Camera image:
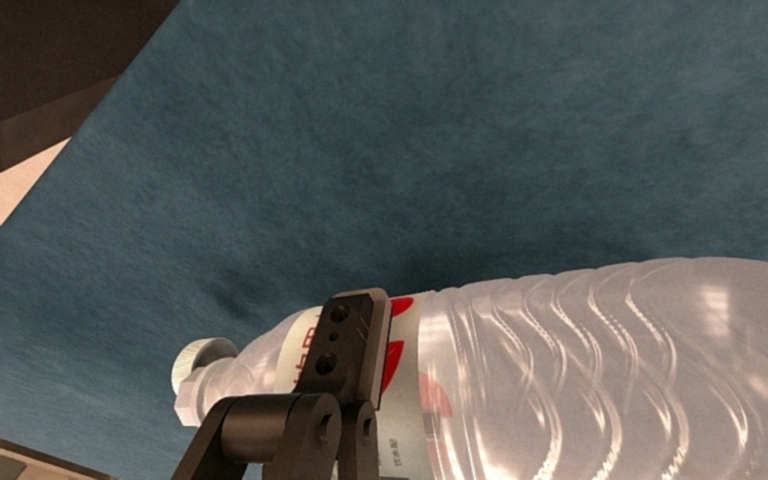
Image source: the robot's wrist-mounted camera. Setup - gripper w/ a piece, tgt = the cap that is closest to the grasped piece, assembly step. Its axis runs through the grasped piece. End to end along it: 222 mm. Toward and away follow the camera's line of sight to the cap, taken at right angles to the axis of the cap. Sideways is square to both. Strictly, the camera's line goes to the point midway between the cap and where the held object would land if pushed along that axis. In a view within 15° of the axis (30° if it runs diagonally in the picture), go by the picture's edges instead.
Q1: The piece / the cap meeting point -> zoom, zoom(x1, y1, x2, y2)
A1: zoom(70, 250, 300, 480)
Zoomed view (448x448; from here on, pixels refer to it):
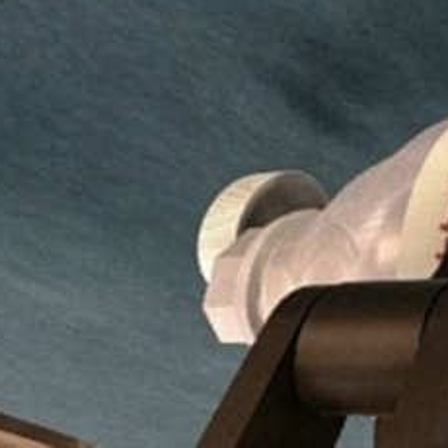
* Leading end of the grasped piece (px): (252, 284)
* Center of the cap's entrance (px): (287, 232)
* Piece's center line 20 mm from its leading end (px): (317, 281)
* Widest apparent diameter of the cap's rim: 115 px
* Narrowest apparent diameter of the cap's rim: 81 px
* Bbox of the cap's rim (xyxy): [241, 178, 326, 290]
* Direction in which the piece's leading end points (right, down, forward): [-0.93, 0.18, 0.31]
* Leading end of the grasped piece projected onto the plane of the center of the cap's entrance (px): (245, 284)
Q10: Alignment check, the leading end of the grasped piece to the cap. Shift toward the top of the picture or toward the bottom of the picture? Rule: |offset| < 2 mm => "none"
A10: Up
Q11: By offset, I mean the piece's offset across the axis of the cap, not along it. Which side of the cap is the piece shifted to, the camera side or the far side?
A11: The camera side, 10.2 mm.
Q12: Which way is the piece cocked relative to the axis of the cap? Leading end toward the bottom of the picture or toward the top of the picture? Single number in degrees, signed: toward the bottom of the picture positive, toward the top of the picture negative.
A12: +2
